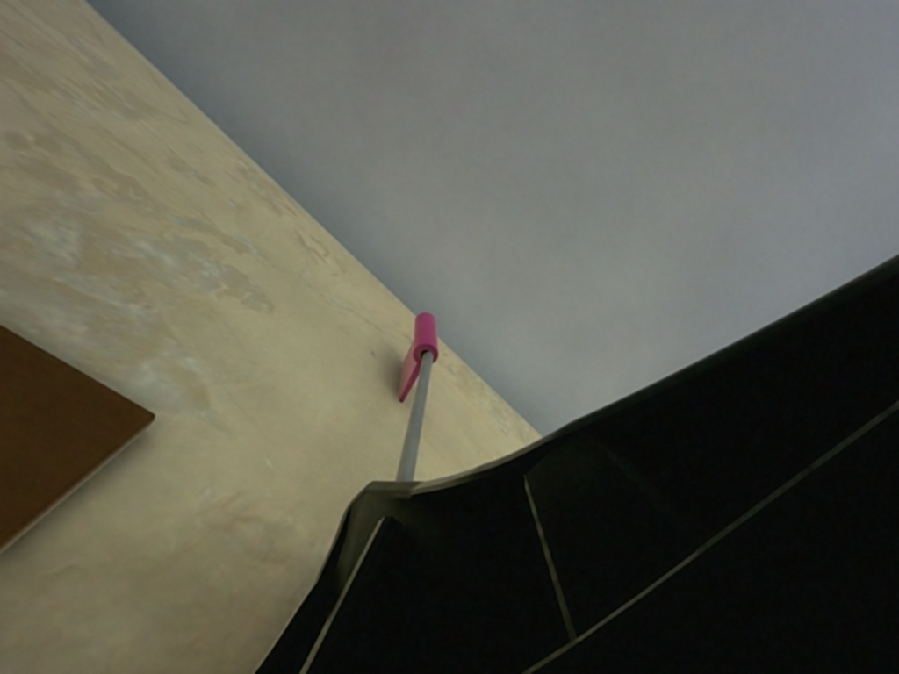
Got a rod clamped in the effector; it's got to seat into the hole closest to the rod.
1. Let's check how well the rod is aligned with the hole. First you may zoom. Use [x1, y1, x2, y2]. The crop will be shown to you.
[370, 290, 470, 390]
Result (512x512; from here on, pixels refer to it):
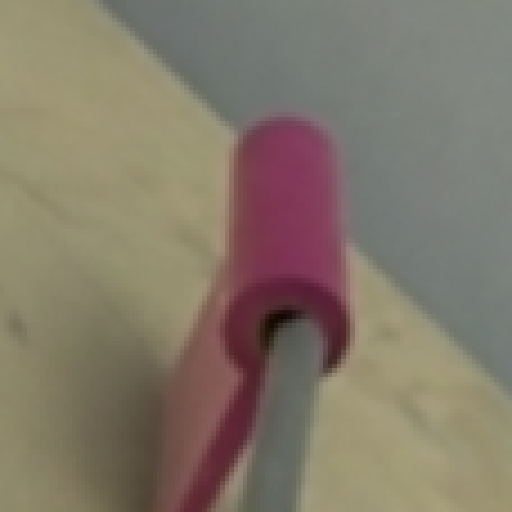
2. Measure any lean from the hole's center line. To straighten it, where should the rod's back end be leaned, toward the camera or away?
It should be leaned away from the camera.
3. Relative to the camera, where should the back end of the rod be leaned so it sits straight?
Away from the camera
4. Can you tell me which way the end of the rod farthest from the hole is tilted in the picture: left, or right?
Left
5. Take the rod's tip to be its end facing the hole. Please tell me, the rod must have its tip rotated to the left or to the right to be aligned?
To the left.
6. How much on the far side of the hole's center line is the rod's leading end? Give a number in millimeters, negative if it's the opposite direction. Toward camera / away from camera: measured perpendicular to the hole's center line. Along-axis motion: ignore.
-3.0
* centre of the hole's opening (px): [286, 334]
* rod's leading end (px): [303, 323]
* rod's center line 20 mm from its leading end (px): [290, 394]
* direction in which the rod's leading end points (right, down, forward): [0.02, -0.38, 0.93]
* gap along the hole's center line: 2.4 mm
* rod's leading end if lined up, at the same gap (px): [286, 343]
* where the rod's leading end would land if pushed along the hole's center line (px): [303, 314]
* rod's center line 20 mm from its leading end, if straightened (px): [306, 408]
